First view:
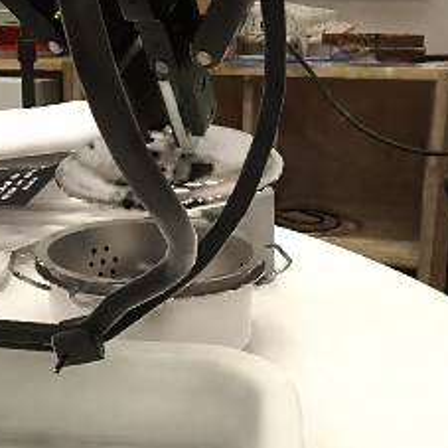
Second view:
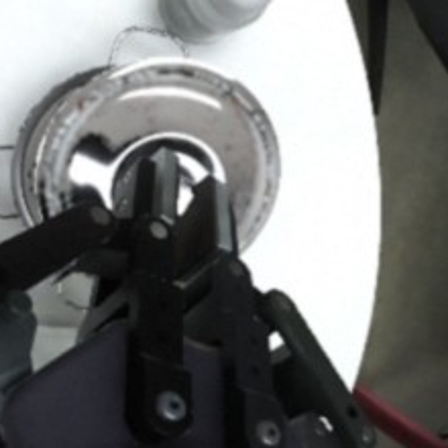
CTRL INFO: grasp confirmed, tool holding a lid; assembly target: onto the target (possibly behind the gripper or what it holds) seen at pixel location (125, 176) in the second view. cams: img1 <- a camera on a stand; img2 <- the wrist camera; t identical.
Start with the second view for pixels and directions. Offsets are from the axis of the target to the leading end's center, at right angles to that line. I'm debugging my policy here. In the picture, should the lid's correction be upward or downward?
Downward
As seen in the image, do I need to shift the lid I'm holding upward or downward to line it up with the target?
downward
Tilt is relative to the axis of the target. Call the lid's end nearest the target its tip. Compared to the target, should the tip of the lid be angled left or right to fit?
Left.
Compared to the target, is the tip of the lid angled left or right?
Right.
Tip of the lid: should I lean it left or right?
Left.
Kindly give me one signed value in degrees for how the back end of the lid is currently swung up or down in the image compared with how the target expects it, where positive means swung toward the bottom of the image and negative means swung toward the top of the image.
+10°
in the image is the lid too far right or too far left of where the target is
too far right
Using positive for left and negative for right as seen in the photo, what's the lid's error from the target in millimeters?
-7.7 mm
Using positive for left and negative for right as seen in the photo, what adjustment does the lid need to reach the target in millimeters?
+7.7 mm
